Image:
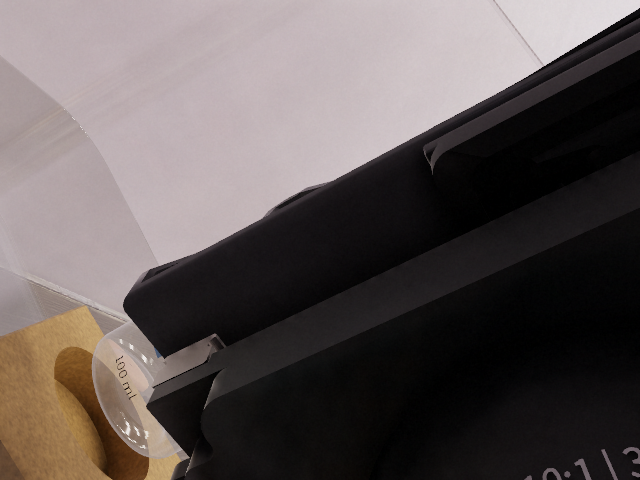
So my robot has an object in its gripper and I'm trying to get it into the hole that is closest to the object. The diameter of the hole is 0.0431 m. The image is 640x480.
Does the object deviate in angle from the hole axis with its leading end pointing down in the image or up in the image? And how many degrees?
Up, 2°
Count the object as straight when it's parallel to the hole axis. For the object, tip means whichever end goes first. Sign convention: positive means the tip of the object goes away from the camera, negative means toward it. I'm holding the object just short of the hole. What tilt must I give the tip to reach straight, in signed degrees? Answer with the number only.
-8
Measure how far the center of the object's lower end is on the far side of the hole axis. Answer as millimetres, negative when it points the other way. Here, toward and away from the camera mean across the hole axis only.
-2
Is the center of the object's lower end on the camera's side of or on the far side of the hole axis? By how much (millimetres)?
Camera's side, 2 mm
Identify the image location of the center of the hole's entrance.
[104, 413]
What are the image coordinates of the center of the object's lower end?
[133, 397]
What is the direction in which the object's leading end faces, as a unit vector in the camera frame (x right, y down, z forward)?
[-0.86, 0.49, 0.13]
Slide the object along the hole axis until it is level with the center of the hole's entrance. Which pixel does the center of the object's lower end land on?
[102, 415]
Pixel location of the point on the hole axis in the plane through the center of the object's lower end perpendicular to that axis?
[135, 395]
